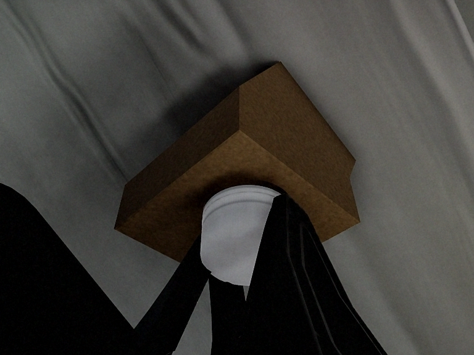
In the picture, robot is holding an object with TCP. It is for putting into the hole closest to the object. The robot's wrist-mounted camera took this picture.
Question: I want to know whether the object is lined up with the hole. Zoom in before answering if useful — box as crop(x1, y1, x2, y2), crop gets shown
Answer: crop(150, 110, 390, 350)
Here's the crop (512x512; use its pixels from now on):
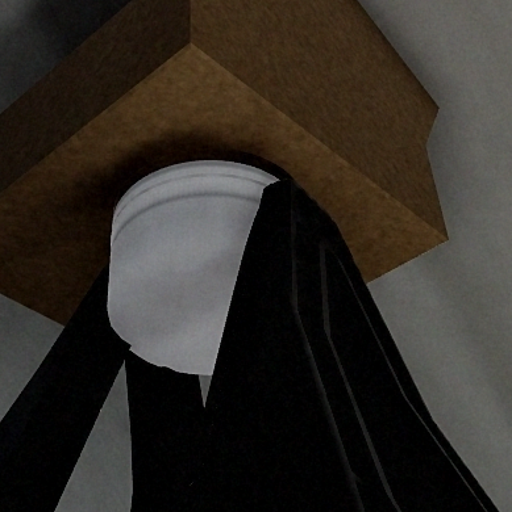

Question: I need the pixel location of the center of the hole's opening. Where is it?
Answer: x=209, y=215

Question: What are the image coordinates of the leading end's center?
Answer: x=208, y=225

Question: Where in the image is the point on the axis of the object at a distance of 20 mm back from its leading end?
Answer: x=211, y=325

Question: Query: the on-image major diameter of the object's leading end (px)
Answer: 191 px

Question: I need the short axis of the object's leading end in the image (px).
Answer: 123 px

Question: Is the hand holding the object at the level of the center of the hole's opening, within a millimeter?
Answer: no

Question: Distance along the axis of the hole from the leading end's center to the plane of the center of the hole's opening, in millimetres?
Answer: 12 mm

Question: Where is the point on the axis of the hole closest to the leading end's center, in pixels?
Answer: x=210, y=267

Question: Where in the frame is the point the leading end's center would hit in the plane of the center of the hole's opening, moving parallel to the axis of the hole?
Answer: x=207, y=172

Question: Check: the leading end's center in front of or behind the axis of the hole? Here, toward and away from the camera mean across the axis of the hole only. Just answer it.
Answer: in front

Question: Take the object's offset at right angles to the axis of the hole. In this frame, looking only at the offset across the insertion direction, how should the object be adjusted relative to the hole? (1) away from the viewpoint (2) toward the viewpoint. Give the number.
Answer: 1
